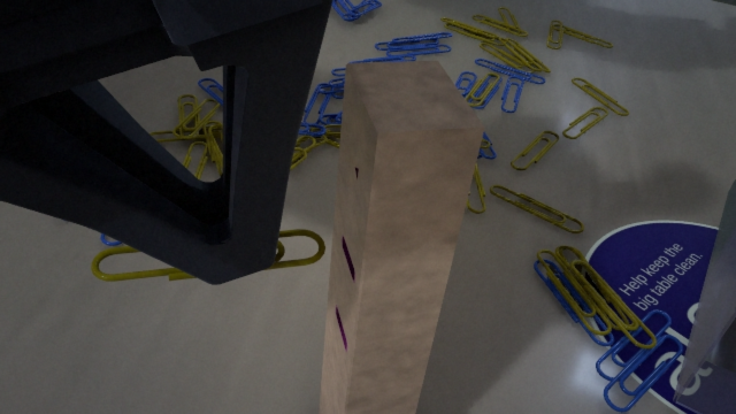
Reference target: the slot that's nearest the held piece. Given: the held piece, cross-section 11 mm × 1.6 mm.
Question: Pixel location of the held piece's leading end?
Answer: [324, 244]

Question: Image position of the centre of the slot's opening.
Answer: [348, 257]

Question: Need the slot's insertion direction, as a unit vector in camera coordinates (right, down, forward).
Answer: [0.97, -0.08, 0.24]

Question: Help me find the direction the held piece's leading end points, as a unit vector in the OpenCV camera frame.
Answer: [0.96, -0.09, 0.26]

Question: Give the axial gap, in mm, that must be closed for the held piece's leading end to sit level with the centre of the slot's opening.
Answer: 4.9 mm

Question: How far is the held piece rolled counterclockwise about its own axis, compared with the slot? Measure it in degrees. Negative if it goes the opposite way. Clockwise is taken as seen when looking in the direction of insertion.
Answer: -4

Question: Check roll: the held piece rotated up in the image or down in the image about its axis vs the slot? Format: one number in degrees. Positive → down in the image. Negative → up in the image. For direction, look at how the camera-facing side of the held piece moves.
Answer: 4

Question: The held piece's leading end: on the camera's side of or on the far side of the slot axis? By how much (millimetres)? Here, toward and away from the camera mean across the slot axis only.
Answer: 1.5 mm to the far side

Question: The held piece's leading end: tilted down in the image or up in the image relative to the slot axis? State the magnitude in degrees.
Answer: 0 deg

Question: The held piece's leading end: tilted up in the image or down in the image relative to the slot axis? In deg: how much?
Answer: 0 deg
